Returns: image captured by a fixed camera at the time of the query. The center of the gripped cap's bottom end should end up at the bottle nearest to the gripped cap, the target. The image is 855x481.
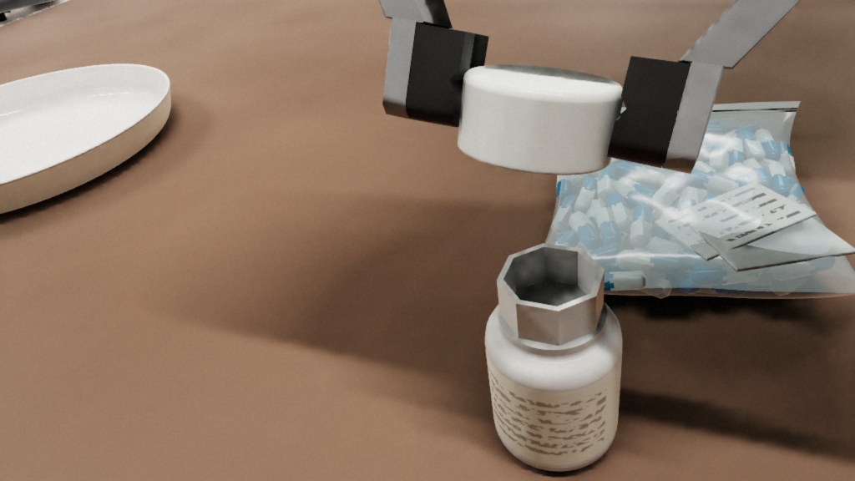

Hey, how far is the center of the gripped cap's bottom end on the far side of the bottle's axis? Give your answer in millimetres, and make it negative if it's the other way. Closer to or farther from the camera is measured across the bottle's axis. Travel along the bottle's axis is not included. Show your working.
Leading end at (532, 151), bottle at (550, 274)
Gap along the axis ≈ 33.1 mm
Pushed straight on, it lands at (538, 281)
Its miss has a component of 6.3 px closer to the camera
Scale that way ≈ 2.83 px/mm
Offset = 6.3 / 2.83 = 2.2 mm
Final answer: -2.2
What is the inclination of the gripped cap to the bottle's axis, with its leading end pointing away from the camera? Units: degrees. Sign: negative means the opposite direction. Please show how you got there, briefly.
If it were straight, the gripped cap would be seen about 62° from end-on
It's seen about 75° from end-on
Its top leans 75 - 62 = 13° farther from the camera, so its leading end points closer to the camera
Final answer: -13
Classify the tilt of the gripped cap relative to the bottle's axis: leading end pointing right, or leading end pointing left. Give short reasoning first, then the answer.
Leading end at (532, 151)
10 mm back along its center line: (540, 100)
If it were straight, that would be at (530, 103)
The difference has a component of 9.8 px right
At about 5.44 px/mm, that's 9.8 / 5.44 = 1.8 mm
Its top leans asin(1.8 / 10) = 10° that way, so its leading end points left
Final answer: Left
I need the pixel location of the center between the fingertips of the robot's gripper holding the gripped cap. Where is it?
(532, 145)
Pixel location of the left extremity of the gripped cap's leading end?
(457, 143)
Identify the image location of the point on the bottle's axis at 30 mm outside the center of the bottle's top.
(546, 159)
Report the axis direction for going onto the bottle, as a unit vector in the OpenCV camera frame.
[0.14, 0.80, 0.58]
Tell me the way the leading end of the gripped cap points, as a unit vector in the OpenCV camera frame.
[-0.07, 0.91, 0.41]
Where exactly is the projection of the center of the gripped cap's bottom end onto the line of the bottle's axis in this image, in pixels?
(546, 145)
